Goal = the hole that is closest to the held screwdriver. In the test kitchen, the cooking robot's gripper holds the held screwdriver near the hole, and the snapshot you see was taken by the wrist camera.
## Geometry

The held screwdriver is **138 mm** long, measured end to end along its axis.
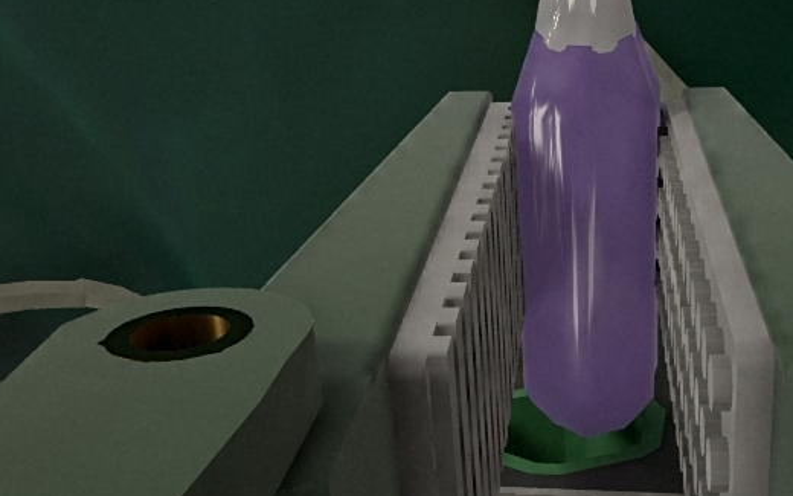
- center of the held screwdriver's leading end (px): (592, 408)
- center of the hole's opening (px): (562, 423)
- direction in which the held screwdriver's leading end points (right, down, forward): [0.00, 0.79, 0.61]
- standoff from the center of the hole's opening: 2.4 mm
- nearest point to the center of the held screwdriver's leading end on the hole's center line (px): (561, 406)
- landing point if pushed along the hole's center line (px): (592, 426)
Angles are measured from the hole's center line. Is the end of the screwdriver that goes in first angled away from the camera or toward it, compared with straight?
away
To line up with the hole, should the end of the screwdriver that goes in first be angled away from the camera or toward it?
toward
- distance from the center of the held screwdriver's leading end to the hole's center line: 3.8 mm
